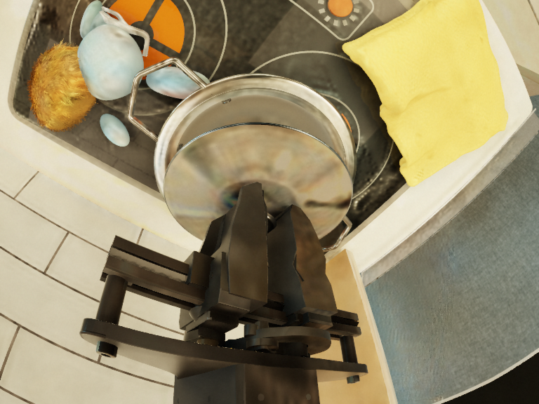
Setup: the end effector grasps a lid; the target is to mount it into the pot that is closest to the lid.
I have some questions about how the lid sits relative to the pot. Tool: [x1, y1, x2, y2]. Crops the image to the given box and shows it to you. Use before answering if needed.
[50, 10, 370, 330]
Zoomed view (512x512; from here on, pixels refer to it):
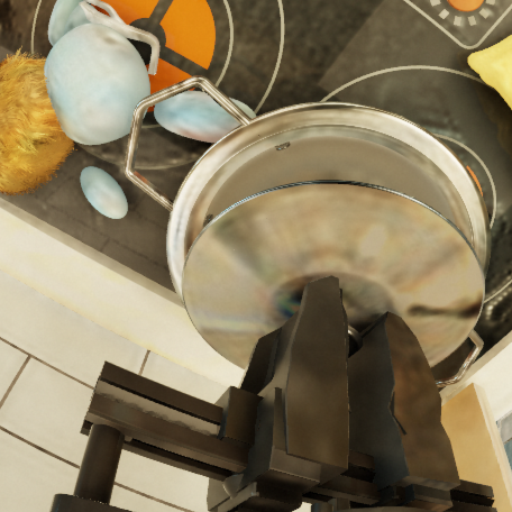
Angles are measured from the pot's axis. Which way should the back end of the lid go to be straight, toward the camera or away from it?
Toward the camera, by 11°.
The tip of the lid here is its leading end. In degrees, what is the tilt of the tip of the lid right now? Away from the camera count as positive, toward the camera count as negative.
-11°
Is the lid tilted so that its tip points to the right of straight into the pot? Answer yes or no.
yes
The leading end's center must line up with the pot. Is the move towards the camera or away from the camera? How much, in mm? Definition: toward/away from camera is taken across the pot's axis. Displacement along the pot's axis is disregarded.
0 mm
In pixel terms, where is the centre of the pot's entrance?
[329, 270]
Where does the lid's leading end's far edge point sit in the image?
[335, 389]
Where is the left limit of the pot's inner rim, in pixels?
[190, 275]
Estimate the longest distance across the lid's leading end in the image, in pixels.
303
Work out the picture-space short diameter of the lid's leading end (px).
209
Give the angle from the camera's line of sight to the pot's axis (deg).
33
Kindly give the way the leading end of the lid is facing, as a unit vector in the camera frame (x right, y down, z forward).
[-0.01, -0.75, 0.66]
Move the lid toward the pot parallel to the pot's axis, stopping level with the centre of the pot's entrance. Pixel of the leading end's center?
[331, 270]
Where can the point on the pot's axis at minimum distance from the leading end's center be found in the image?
[330, 310]
